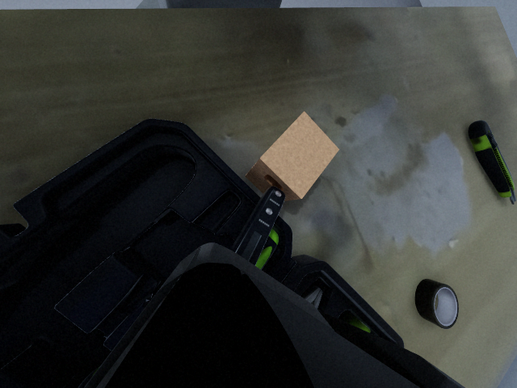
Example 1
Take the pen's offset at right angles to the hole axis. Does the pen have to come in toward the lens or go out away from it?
out
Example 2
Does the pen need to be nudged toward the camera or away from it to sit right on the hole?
Away from it
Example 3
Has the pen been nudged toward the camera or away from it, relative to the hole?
Toward it
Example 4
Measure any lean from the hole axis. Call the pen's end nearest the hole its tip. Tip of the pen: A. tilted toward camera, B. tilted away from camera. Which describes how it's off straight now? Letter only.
B
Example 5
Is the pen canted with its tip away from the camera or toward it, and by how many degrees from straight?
Tip away from the camera, 5°
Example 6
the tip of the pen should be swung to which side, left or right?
right
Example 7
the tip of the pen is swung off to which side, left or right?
left
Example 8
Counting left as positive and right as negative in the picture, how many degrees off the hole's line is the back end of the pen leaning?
-11°
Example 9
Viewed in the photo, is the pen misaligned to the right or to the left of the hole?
Right
